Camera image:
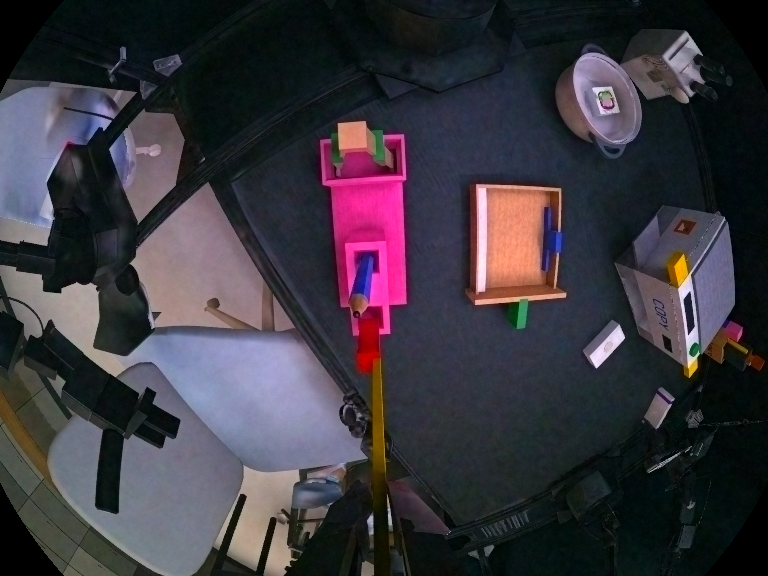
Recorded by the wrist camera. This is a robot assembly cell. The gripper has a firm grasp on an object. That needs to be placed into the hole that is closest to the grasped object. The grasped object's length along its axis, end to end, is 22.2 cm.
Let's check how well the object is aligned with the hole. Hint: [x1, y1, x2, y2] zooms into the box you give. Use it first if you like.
[320, 260, 420, 360]
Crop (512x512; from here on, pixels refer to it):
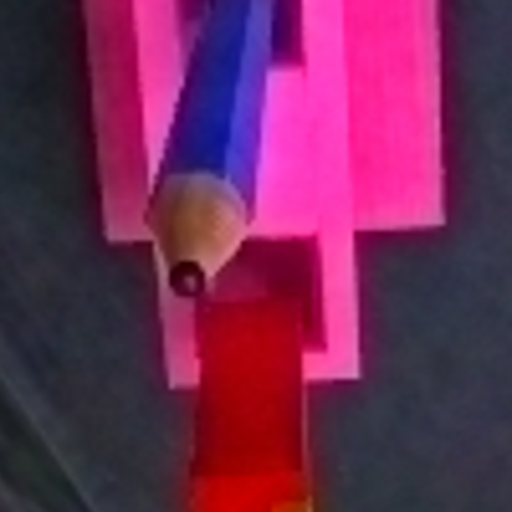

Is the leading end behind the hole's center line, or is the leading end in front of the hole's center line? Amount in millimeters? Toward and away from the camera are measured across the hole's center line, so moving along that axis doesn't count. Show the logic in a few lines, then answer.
Leading end at (256, 341), hole at (257, 295)
Gap along the axis ≈ 11.6 mm
Pushed straight in, it lands at (258, 313)
Its miss has a component of 17.4 px away from the viewer
Scale that way ≈ 5.29 px/mm
Offset = 17.4 / 5.29 = 3.3 mm
Answer: 3.3 mm behind

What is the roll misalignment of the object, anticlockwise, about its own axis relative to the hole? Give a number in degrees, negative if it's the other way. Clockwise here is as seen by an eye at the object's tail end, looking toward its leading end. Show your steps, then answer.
Across its leading end, its midline runs from (211, 344) to (301, 338)
Matched to the hole, that would run from (211, 343) to (301, 338)
So it's rolled about 1° anticlockwise
Answer: +1
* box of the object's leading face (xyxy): [207, 296, 304, 384]
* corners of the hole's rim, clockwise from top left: (189, 239), (317, 233), (324, 349), (199, 355)
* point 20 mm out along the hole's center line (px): (254, 344)
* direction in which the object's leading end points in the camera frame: [-0.03, -0.28, 0.96]
